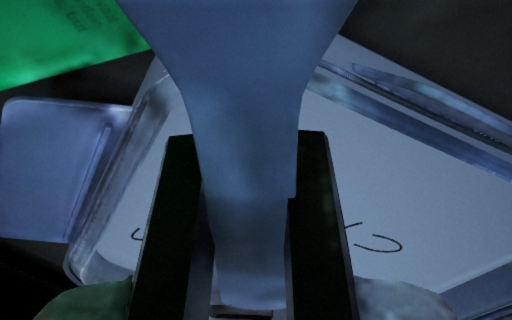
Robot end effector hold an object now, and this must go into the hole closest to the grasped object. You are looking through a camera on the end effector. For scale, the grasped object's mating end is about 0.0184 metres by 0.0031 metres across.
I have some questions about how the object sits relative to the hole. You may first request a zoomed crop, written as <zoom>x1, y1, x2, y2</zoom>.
<zoom>170, 160, 330, 320</zoom>
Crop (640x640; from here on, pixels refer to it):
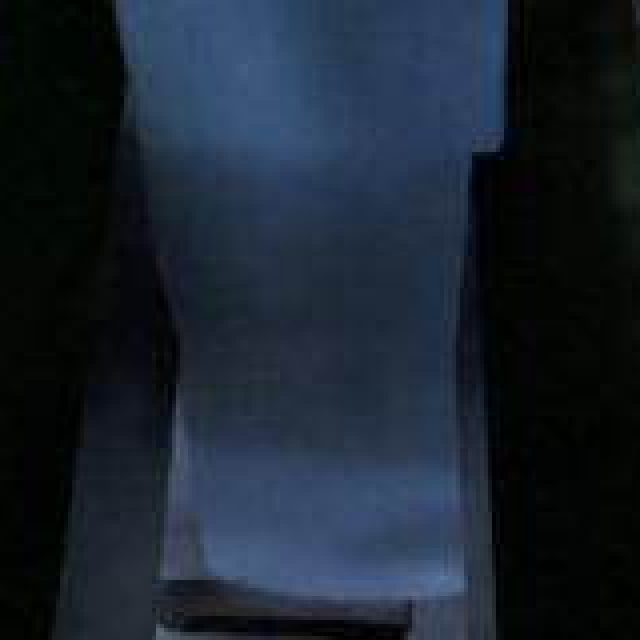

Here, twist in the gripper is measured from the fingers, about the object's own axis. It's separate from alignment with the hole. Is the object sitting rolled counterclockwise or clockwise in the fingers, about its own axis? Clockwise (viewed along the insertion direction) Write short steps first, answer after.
Across its leading end, its midline runs from (271, 578) to (419, 586)
Square in the fingers, that would run from (271, 583) to (419, 581)
So it's rolled about 4° clockwise
Answer: clockwise

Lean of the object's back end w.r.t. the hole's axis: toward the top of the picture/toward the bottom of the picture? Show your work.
Leading end at (345, 582)
50 mm back along its center line: (326, 359)
If it were straight, that would be at (333, 447)
The difference has a component of 89.3 px toward the top of the picture
At about 20.73 px/mm, that's 89.3 / 20.73 = 4.3 mm
Its back end leans asin(4.3 / 50) = 5° that way, so its leading end points toward the bottom of the picture
Answer: up

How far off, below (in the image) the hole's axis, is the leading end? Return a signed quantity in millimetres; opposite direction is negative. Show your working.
Leading end at (345, 582), hole at (283, 608)
Gap along the axis ≈ 8.2 mm
Pushed straight in, it lands at (346, 596)
Its miss has a component of 11.8 px toward the top of the picture
Scale that way ≈ 13.95 px/mm
Offset = 11.8 / 13.95 = 0.8 mm
Answer: -0.8

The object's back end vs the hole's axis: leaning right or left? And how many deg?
0 deg

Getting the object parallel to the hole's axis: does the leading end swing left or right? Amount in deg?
0 deg

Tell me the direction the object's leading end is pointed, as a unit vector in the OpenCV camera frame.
[0.02, 0.47, 0.88]
